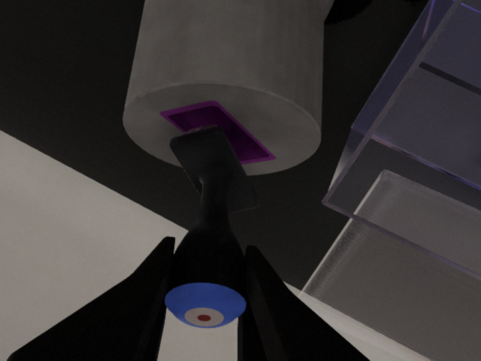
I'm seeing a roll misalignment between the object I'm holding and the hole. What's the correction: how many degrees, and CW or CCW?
8° CCW
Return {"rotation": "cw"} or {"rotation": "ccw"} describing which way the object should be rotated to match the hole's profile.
{"rotation": "ccw"}
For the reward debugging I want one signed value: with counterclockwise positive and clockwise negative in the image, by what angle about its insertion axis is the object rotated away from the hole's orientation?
-8°
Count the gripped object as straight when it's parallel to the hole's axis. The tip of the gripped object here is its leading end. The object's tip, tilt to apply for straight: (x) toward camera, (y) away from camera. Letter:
x
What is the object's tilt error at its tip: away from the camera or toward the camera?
The tip is off by 20° away from the camera.
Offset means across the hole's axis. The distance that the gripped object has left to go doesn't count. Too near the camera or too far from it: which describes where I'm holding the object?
Too far from it.
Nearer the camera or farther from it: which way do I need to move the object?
Nearer the camera.
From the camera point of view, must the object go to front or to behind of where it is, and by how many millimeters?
To front, 3.6 mm
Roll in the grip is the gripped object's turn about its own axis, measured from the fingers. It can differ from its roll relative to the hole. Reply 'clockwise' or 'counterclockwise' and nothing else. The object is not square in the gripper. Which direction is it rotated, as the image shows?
counterclockwise
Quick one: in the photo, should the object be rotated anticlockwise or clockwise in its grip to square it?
It should be rotated clockwise in its grip.
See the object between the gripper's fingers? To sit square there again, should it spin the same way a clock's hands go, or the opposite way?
It should spin the same way as a clock's hands, by 28°.
